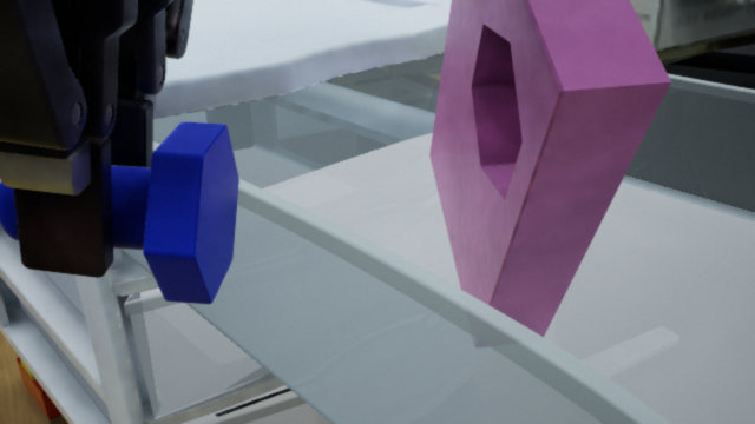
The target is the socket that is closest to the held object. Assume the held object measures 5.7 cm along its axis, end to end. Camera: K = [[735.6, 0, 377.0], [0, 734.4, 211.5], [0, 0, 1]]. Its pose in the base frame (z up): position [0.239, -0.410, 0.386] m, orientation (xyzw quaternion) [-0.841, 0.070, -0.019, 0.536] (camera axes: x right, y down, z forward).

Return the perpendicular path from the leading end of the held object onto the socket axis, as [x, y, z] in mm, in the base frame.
[0.0, 7.6, 20.0]

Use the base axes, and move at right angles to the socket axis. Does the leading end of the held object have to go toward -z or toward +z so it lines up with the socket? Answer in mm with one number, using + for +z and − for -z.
20.0

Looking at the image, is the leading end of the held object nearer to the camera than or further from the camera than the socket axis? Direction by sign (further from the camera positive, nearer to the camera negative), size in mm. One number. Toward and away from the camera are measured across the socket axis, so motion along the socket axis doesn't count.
0.1

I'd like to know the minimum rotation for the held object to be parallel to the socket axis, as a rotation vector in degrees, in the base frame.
[0, -5, 11]

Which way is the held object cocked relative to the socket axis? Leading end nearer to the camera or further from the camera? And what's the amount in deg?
8° nearer

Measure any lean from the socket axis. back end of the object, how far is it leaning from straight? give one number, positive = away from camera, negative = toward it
+8°

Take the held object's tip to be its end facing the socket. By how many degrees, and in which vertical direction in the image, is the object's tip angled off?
9° down

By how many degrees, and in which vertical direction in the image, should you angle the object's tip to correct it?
9° up
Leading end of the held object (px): [219, 213]
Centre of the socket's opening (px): [493, 111]
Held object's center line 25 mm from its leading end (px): [129, 207]
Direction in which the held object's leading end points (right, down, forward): [1.00, 0.06, -0.02]
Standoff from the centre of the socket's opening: 78.8 mm
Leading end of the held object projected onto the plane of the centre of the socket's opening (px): [499, 186]
